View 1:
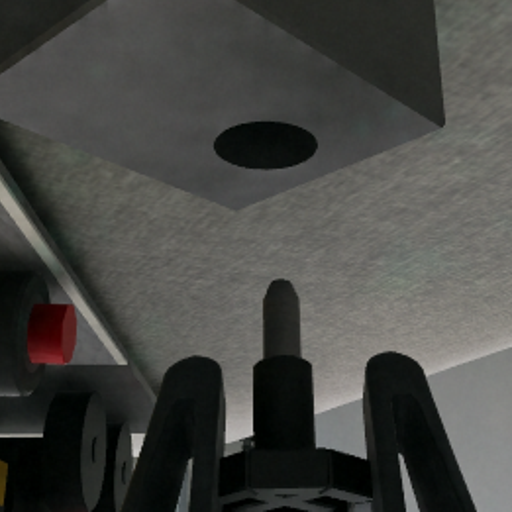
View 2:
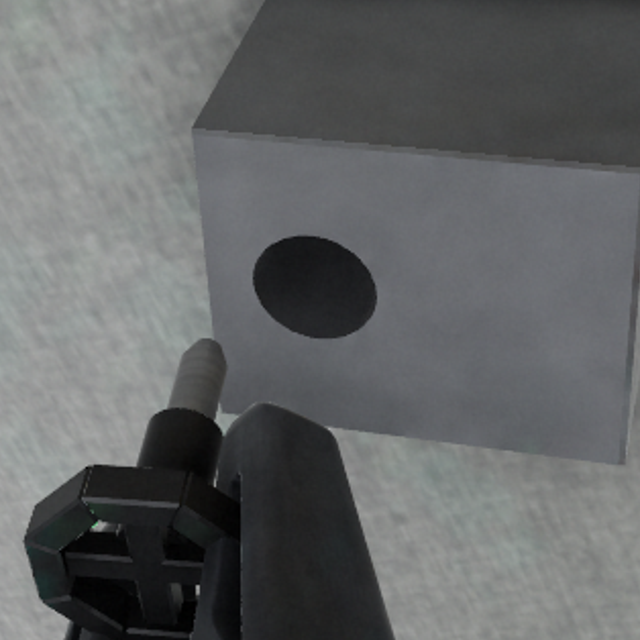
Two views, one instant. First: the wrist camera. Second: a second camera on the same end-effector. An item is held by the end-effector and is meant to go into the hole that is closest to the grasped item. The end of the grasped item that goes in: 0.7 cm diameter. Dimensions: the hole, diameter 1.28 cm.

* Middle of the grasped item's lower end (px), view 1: [280, 282]
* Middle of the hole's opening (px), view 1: [265, 146]
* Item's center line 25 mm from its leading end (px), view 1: [285, 485]
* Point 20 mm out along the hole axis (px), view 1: [267, 301]
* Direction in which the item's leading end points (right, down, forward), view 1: [-0.03, -0.86, 0.51]
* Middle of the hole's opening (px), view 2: [314, 288]
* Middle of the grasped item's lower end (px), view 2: [208, 346]
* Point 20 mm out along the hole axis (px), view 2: [261, 416]
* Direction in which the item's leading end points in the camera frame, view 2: [0.17, -0.68, 0.71]
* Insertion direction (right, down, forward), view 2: [0.28, -0.60, 0.75]
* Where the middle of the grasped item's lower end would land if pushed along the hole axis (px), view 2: [252, 253]
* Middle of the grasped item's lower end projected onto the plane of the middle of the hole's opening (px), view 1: [279, 171]
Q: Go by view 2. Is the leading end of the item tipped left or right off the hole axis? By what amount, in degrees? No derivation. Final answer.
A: Left, 8 degrees
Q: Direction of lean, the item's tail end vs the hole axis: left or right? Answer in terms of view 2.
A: Right
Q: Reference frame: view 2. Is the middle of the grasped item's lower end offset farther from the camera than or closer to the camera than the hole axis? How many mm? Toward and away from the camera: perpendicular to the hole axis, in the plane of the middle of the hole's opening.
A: Closer, 0.9 mm
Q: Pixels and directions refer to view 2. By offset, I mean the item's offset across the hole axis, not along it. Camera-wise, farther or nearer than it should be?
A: Nearer
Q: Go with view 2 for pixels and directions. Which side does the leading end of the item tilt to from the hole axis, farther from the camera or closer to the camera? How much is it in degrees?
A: Closer, 3 degrees
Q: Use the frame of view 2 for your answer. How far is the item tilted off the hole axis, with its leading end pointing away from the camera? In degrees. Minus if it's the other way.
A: -3
